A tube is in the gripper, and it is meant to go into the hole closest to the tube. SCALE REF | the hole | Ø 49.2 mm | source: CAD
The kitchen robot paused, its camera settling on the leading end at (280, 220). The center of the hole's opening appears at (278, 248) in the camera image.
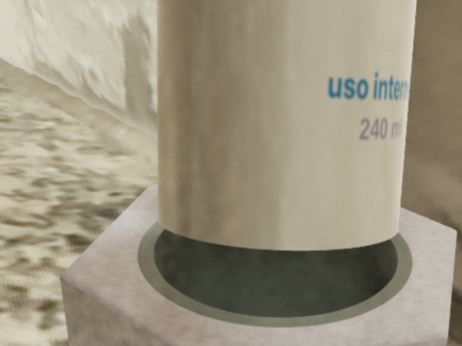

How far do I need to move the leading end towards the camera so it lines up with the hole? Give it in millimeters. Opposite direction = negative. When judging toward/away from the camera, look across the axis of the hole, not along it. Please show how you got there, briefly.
Leading end at (280, 220), hole at (278, 248)
Gap along the axis ≈ 6.5 mm
Pushed straight in, it lands at (279, 249)
Its miss has a component of 0.2 px closer to the camera
Scale that way ≈ 2.4 px/mm
Offset = 0.2 / 2.4 = 0.1 mm
=> -0.1
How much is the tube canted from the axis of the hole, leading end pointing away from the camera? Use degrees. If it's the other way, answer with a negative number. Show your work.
If it were straight, the tube would be seen about 63° from end-on
It's seen about 78° from end-on
Its back end leans 78 - 63 = 15° farther from the camera, so its leading end points closer to the camera
=> -15
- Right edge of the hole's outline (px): (397, 253)
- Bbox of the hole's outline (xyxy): [154, 197, 397, 317]
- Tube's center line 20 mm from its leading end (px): (284, 120)
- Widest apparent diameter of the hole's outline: 243 px
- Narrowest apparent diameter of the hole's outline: 120 px
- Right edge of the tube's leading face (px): (396, 226)
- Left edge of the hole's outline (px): (155, 244)
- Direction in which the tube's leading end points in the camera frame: [-0.07, 0.96, 0.25]
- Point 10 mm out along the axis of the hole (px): (280, 205)
